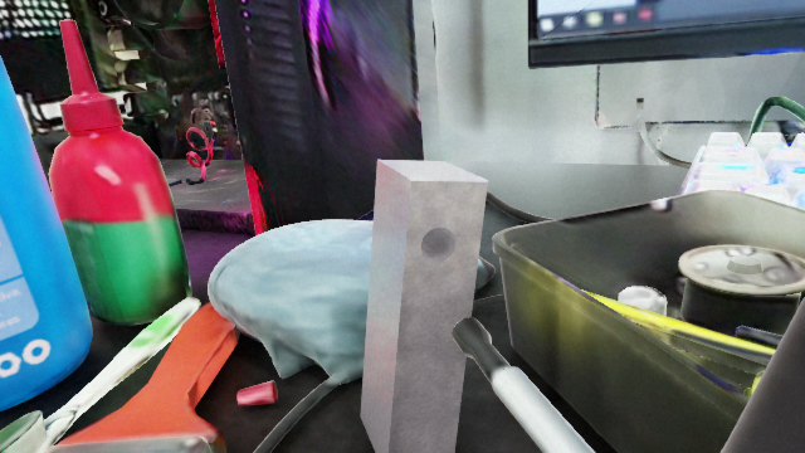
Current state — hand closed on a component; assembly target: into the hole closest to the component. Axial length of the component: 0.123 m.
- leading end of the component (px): (464, 328)
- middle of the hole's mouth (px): (438, 244)
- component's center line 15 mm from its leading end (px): (509, 381)
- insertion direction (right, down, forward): [-0.32, -0.28, 0.91]
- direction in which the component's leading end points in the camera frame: [-0.42, -0.46, 0.78]
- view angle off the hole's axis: 29 deg
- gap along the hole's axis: 25.0 mm
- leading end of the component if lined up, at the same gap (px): (488, 285)
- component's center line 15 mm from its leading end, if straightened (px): (502, 368)
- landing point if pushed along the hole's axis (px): (418, 280)

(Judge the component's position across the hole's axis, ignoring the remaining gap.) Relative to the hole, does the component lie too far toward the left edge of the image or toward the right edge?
It lies too far toward the left edge.

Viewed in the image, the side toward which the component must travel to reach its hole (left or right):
Right

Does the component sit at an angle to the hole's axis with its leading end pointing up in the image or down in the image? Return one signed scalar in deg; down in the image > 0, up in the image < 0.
-12

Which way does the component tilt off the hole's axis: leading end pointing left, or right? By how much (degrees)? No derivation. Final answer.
7 deg left

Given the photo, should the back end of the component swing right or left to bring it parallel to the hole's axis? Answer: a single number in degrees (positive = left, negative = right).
+7

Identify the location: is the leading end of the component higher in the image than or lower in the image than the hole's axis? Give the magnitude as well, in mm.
8.1 mm lower

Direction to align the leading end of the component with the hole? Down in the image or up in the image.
up
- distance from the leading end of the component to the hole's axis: 9.4 mm
